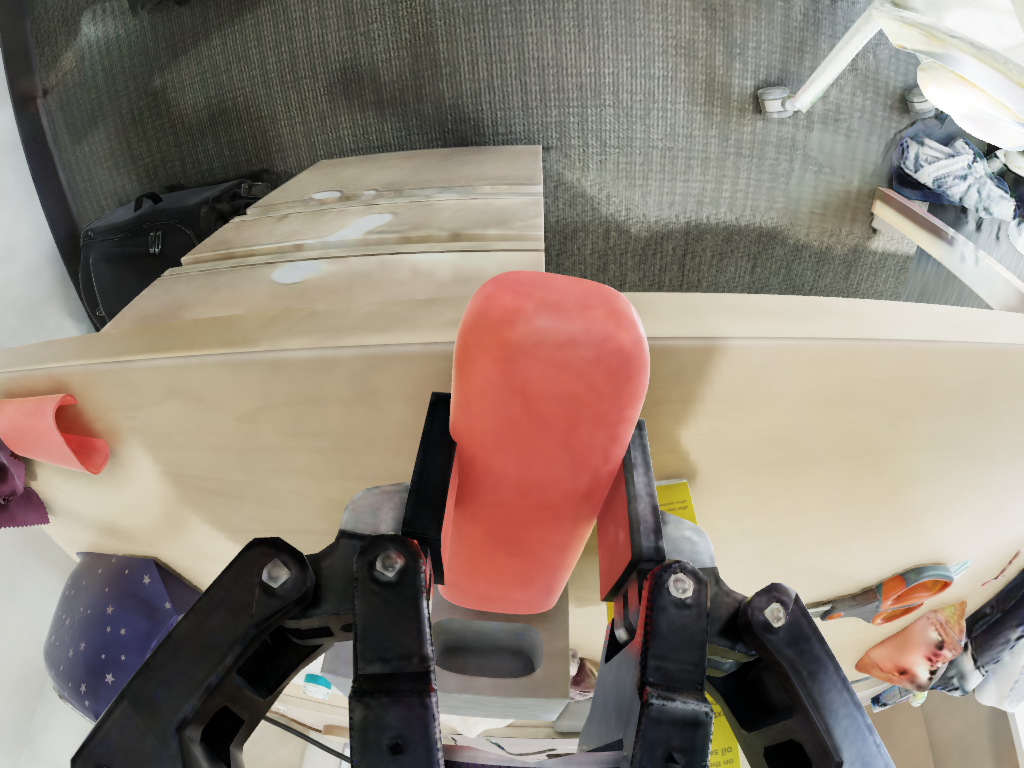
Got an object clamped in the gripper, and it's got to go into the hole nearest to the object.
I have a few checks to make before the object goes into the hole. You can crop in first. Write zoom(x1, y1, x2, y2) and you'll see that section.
zoom(360, 158, 970, 768)
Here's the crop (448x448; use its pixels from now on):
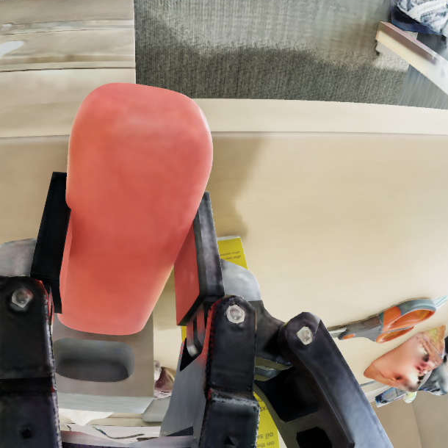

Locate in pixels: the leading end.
(101, 313)

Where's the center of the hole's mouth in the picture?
(91, 360)

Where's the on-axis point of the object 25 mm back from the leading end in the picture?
(107, 290)

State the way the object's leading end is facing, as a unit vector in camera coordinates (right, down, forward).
[-0.12, 0.73, 0.67]

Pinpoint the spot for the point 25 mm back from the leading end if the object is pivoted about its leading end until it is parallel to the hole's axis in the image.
(103, 287)

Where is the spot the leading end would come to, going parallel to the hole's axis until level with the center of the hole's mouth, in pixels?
(100, 328)

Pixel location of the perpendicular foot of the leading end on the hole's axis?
(91, 347)

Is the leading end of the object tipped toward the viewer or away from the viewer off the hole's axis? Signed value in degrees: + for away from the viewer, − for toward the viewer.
3

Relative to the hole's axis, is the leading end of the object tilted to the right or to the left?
left

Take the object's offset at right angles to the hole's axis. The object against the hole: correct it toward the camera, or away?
toward the camera
